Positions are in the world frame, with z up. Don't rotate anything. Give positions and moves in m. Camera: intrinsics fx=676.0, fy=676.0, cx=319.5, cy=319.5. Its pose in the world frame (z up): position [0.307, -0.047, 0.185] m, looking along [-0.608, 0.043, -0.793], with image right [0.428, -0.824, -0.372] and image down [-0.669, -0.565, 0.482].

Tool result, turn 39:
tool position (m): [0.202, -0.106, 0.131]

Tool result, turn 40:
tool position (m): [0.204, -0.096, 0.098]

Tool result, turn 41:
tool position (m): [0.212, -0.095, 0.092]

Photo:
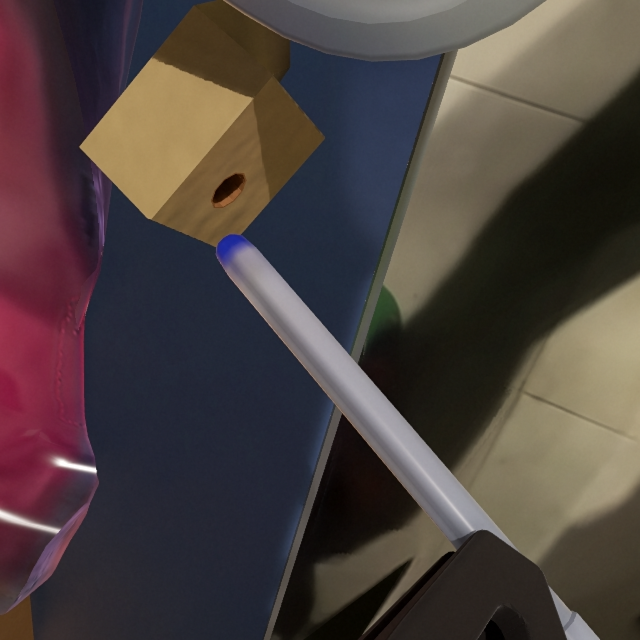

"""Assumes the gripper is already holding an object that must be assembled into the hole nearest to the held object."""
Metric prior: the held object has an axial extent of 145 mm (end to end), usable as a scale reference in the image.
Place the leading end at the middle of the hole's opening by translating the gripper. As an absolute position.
[0.219, -0.088, 0.084]
